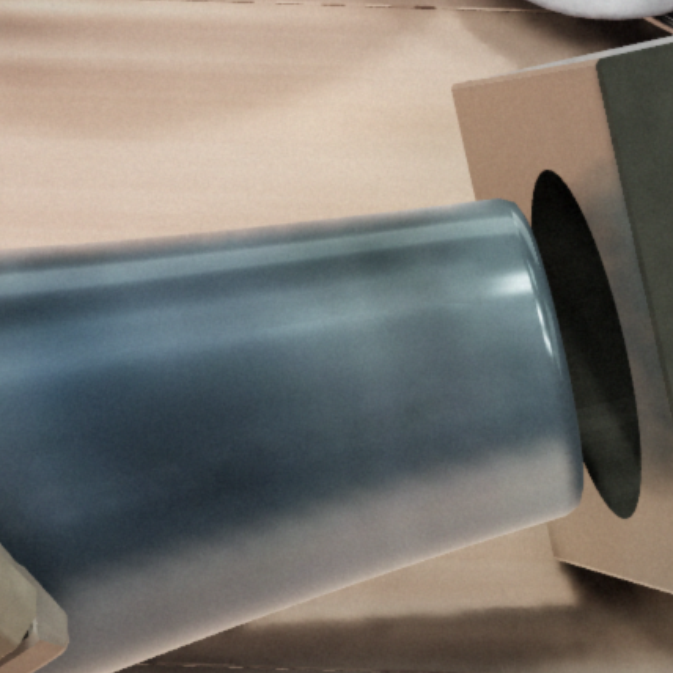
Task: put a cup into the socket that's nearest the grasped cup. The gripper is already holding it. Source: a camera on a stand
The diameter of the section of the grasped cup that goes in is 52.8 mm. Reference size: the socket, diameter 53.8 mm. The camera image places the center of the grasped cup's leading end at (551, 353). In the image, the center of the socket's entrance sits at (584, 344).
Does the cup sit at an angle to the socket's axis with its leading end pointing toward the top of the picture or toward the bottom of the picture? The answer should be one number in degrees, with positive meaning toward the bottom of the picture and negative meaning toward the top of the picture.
+1

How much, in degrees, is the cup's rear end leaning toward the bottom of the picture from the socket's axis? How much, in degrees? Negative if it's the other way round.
-1
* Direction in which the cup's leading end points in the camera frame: [0.97, -0.21, 0.10]
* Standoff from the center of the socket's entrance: 0.53 cm
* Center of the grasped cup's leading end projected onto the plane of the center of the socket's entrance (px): (585, 345)
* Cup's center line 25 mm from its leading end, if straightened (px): (390, 390)
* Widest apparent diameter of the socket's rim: 358 px
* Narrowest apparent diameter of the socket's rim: 76 px
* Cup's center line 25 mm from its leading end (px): (387, 388)
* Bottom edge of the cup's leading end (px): (584, 507)
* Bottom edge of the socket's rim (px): (625, 520)

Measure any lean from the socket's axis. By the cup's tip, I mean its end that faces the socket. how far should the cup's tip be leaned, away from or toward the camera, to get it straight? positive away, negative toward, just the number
+7°

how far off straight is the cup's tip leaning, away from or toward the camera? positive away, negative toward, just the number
-7°
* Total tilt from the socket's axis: 7°
